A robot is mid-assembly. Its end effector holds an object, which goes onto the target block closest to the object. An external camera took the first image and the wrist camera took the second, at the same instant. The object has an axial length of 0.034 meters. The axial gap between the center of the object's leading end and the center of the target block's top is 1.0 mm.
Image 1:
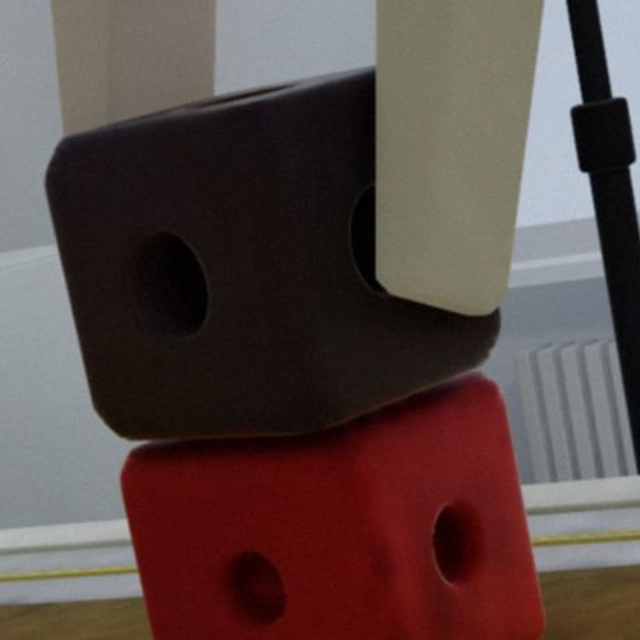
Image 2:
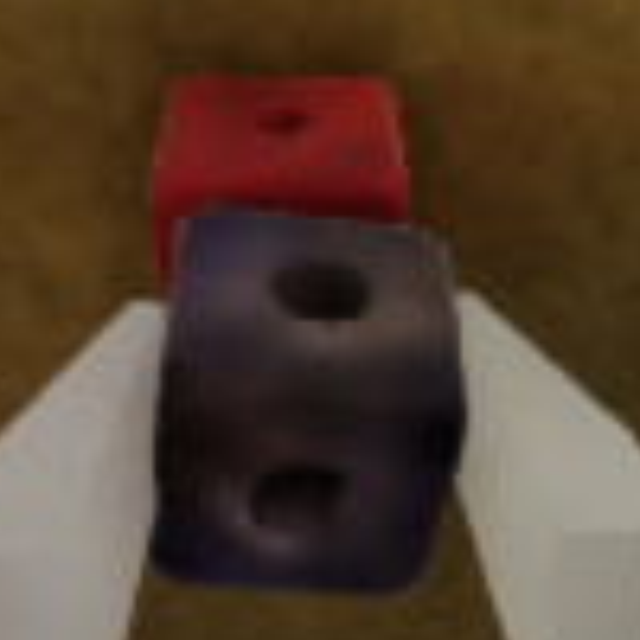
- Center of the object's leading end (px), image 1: [304, 403]
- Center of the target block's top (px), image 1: [307, 406]
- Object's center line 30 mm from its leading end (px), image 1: [249, 135]
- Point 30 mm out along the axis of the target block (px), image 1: [258, 141]
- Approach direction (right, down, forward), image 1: [0.20, 0.97, 0.17]
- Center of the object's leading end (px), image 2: [298, 314]
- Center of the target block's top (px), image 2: [281, 288]
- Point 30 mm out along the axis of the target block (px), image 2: [281, 439]
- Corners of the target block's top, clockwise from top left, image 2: [152, 185], [404, 183], [395, 379], [169, 383]
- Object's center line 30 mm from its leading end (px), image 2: [302, 475]
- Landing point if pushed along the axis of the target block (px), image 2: [298, 310]
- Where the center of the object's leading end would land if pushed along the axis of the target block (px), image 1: [305, 411]
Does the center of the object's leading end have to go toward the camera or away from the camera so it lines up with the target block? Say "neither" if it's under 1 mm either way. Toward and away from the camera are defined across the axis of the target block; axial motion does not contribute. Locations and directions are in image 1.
Away
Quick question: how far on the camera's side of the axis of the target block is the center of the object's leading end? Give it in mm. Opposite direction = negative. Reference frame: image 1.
4.2
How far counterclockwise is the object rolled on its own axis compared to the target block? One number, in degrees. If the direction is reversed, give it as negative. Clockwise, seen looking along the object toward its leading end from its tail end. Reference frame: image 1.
-8
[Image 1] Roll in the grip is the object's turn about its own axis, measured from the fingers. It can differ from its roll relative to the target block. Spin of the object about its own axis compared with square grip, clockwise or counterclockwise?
Clockwise
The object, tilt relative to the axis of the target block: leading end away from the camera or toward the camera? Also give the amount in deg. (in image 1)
Away, 2 degrees
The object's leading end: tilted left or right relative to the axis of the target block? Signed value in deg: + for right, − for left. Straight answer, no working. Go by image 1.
1
